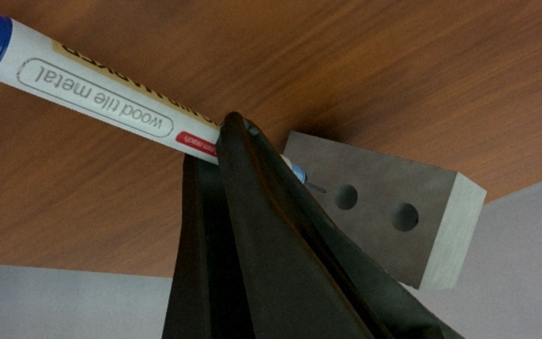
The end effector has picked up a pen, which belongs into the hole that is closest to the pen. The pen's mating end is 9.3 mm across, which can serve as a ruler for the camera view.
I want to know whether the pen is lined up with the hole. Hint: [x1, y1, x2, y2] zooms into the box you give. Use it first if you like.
[270, 140, 370, 240]
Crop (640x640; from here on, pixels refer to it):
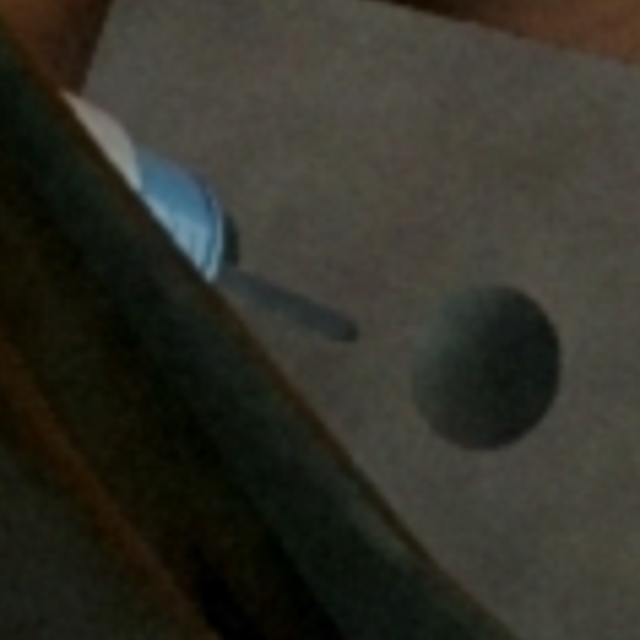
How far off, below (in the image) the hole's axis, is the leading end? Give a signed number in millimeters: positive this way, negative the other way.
0.4
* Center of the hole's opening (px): (484, 367)
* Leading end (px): (353, 334)
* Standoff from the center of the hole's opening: 16.0 mm
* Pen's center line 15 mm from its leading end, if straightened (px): (220, 295)
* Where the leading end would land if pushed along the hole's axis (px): (476, 370)
